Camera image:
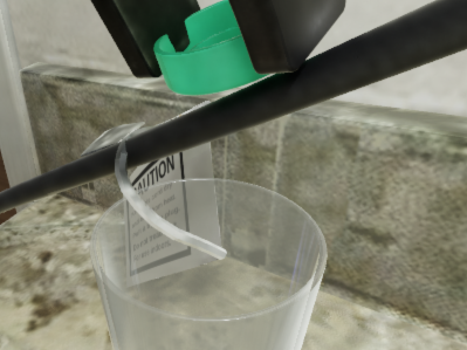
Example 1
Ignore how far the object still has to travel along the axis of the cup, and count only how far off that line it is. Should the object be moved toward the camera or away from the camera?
toward the camera

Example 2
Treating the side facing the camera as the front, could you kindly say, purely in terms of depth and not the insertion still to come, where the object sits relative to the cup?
Behind it

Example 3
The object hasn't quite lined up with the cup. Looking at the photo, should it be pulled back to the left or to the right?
It should be pulled back to the left.

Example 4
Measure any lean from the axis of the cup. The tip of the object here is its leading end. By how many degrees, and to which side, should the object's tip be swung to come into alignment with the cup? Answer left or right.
17 degrees, left

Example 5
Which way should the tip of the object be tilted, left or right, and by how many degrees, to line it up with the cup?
Left, 17 degrees
